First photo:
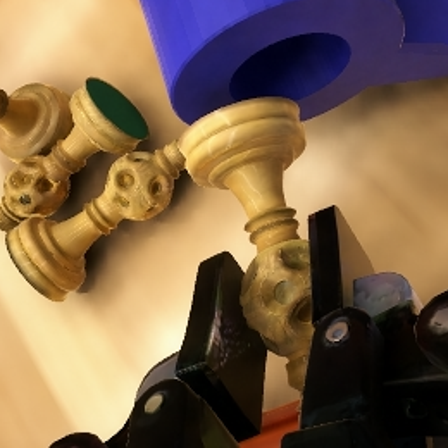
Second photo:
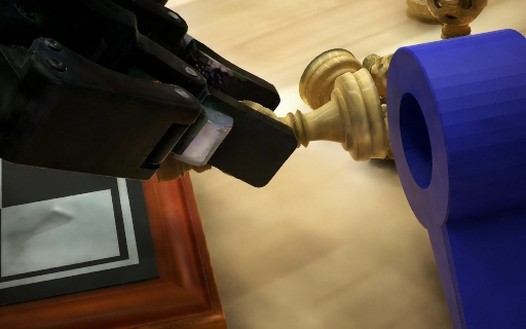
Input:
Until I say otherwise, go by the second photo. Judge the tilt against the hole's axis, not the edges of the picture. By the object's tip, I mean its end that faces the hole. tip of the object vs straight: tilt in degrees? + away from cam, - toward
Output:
-3°
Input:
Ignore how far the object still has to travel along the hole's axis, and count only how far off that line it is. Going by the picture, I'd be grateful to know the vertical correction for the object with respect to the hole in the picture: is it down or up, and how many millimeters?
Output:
Down, 11.4 mm
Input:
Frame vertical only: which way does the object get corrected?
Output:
Toward the bottom
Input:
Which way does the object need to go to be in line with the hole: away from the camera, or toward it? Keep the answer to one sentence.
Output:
It needs to go toward the camera.
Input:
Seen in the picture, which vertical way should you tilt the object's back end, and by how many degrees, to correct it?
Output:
Up, 2°
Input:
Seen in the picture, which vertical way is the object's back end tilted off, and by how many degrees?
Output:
Down, 2°
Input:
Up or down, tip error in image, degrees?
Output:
Up 2°
